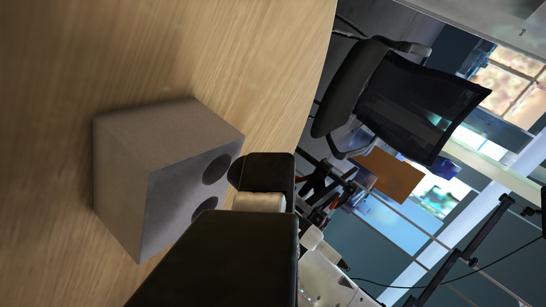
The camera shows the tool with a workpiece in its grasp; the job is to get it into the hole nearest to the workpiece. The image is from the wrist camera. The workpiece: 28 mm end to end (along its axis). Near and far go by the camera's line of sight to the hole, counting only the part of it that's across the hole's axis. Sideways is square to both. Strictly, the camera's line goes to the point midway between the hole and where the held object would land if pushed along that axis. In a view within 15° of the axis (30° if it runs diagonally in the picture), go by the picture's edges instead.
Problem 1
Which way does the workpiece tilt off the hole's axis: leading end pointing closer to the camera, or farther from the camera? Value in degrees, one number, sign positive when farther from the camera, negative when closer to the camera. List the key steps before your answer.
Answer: Leading end at (239, 169)
10 mm back along its center line: (253, 180)
If it were straight, that would be at (254, 181)
The difference has a component of 1.3 px closer to the camera
At about 0.74 px/mm, that's 1.3 / 0.74 = 1.8 mm
Its back end leans asin(1.8 / 10) = 10° that way, so its leading end points farther from the camera
Final answer: 10
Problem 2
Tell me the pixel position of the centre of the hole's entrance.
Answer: (217, 169)
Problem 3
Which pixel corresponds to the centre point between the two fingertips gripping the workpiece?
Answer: (273, 173)
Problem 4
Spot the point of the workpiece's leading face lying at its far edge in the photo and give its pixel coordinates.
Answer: (246, 175)
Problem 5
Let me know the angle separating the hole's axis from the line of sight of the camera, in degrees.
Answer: 63
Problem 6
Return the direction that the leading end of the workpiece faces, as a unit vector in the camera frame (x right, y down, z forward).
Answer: [-0.70, -0.49, 0.52]
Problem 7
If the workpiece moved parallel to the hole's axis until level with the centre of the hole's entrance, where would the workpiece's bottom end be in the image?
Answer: (226, 158)
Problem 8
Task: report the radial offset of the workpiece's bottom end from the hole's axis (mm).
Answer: 7.2
